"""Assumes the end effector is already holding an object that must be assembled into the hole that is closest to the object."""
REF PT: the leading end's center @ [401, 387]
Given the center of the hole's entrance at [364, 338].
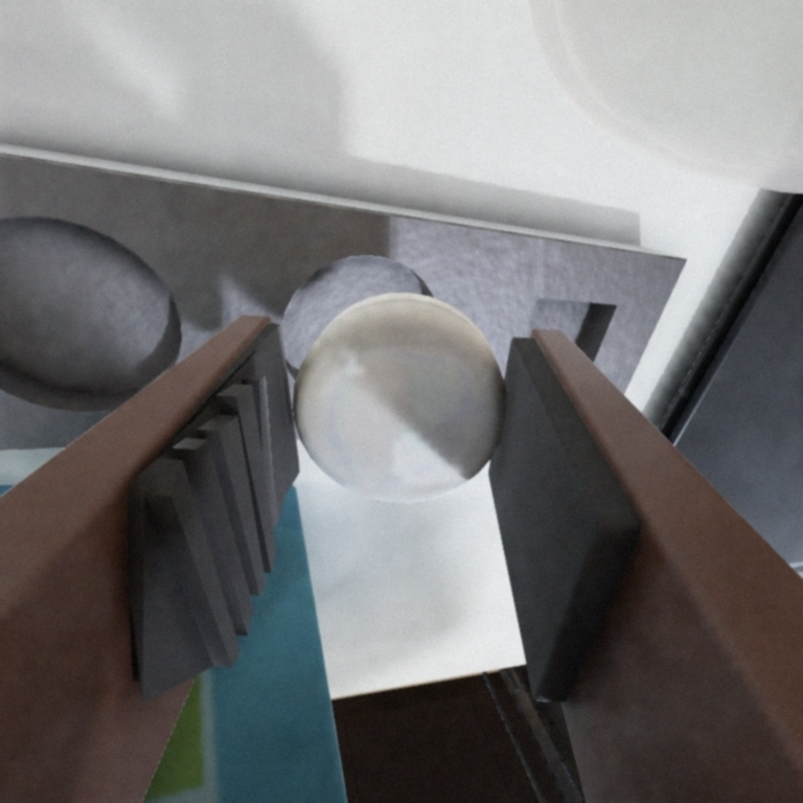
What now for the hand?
Swing the object's tail end 20° right and 8° down in the image, pivoting on its leading end. Shift the object 3.1 mm down in the image. Then slide it straight in.
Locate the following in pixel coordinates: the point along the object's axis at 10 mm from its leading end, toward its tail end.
[399, 412]
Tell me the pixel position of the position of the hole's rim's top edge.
[360, 255]
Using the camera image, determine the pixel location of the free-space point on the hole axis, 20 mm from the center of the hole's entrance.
[389, 378]
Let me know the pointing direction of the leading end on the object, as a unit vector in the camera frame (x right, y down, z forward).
[0.03, -0.40, 0.91]
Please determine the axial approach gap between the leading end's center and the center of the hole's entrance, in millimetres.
29.1
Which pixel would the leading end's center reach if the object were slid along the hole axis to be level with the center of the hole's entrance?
[361, 326]
